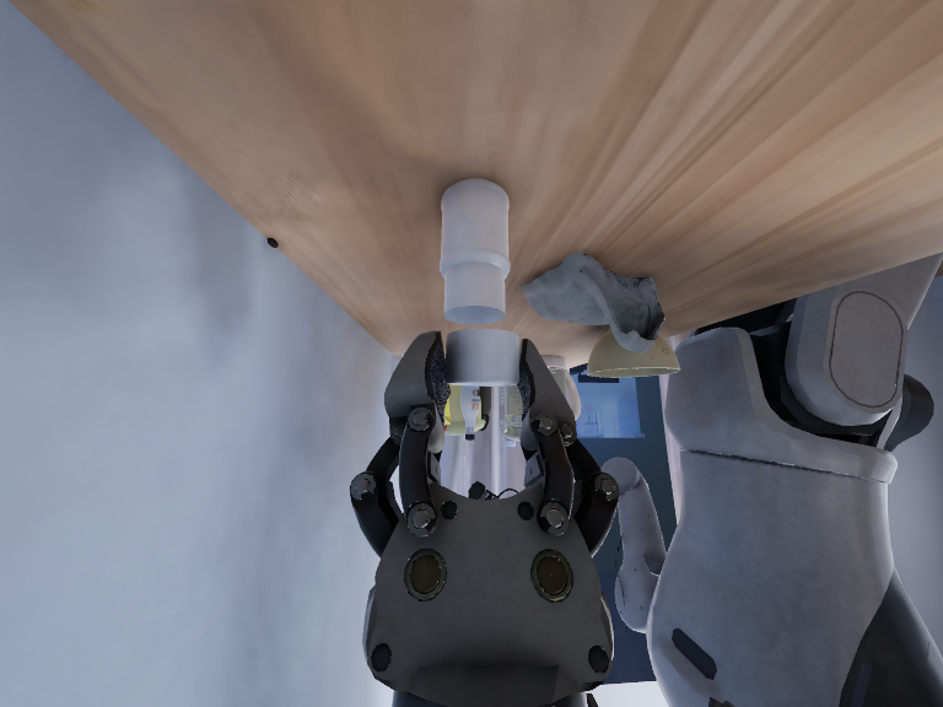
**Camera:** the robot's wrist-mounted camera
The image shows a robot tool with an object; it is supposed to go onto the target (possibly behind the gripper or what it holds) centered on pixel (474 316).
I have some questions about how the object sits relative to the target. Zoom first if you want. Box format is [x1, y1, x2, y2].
[420, 260, 550, 390]
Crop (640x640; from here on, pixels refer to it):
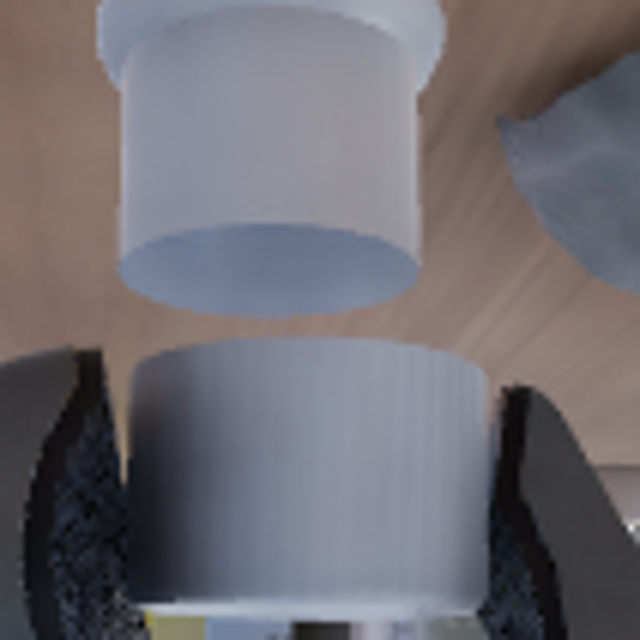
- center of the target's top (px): (268, 275)
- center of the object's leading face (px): (306, 379)
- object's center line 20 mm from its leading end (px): (305, 572)
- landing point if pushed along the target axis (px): (306, 269)
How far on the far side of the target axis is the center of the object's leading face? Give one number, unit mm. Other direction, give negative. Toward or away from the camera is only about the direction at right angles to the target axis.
-2
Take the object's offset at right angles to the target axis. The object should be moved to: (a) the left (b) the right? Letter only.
a
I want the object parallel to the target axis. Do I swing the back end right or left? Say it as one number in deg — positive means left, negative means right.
-1
